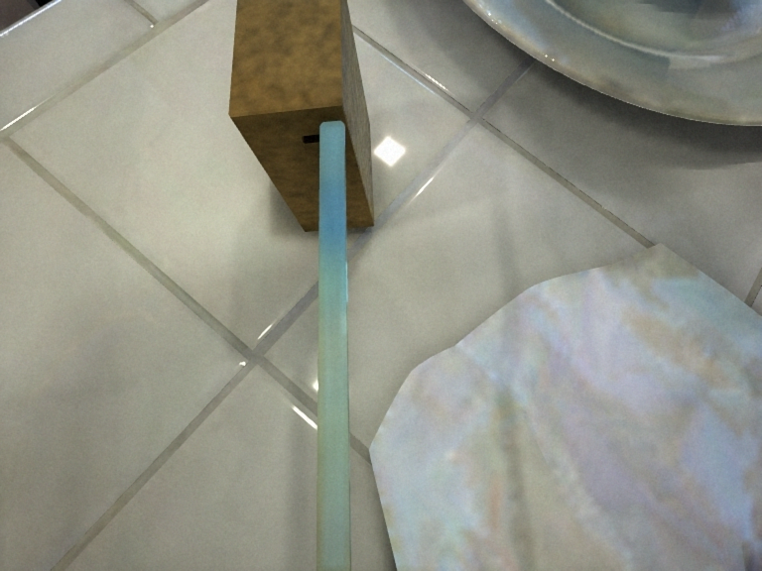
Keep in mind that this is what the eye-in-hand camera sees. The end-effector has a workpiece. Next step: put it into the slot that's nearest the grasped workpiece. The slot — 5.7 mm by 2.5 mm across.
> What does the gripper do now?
Move the workpiece 3.4 mm to the left and 7.4 mm further from the camera. Then guide it straight in.
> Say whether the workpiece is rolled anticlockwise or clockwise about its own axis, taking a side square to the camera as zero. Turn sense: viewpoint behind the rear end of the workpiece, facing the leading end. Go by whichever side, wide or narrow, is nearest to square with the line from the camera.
Anticlockwise
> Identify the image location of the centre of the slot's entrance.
(315, 138)
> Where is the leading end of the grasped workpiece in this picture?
(332, 123)
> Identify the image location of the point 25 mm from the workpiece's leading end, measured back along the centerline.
(332, 243)
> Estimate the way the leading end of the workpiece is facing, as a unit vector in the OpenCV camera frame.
[-0.04, -0.95, 0.31]
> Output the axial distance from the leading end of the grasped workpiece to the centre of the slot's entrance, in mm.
1.9 mm
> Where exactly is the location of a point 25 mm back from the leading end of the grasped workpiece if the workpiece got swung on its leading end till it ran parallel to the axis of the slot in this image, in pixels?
(333, 244)
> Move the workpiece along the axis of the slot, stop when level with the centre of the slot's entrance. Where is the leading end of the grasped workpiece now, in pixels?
(332, 115)
